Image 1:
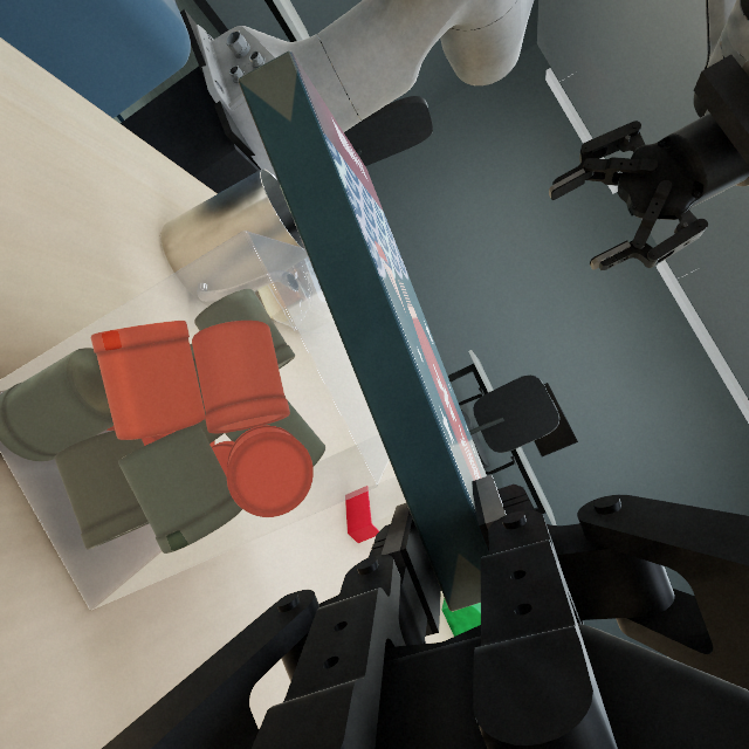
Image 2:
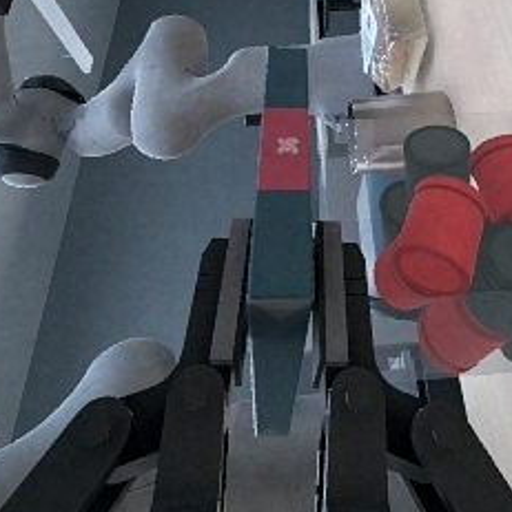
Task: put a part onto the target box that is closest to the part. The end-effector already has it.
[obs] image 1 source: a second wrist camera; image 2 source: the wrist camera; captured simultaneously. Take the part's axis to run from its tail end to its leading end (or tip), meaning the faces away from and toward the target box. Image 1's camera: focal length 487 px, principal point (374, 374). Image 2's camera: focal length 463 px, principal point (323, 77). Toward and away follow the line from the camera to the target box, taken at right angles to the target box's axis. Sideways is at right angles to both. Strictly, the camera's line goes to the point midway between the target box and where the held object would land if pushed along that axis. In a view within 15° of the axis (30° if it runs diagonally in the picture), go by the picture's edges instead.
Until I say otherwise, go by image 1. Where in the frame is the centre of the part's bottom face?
(377, 344)
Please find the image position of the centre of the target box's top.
(345, 346)
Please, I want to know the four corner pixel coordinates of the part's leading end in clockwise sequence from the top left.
(235, 78), (333, 181), (453, 488), (450, 616)
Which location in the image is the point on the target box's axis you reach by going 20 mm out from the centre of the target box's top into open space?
(394, 321)
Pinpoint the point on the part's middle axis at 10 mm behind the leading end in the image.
(403, 333)
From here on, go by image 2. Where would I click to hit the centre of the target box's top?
(324, 251)
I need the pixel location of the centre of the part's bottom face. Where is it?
(297, 254)
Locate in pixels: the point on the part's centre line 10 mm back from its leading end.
(274, 254)
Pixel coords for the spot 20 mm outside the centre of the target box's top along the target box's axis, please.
(278, 254)
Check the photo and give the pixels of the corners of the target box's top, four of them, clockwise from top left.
(317, 119), (333, 303), (330, 389), (319, 223)
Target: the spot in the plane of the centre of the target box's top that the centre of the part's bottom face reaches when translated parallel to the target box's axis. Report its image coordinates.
(324, 253)
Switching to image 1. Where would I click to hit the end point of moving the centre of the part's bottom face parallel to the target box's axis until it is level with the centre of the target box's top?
(349, 358)
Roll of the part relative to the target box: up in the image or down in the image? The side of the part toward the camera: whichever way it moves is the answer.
up
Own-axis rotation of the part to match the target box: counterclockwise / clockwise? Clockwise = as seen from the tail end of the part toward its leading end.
counterclockwise
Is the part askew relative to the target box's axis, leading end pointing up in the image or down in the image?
up
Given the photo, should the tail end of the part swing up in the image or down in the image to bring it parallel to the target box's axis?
up
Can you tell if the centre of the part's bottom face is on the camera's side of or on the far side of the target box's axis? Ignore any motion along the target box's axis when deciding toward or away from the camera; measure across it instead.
camera's side
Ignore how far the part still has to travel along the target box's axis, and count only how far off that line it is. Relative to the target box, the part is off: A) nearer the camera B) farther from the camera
A
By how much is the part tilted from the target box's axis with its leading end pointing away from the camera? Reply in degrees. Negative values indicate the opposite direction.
-1.3
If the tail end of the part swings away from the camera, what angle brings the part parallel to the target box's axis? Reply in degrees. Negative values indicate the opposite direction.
-1.3
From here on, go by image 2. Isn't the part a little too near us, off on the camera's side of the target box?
Yes
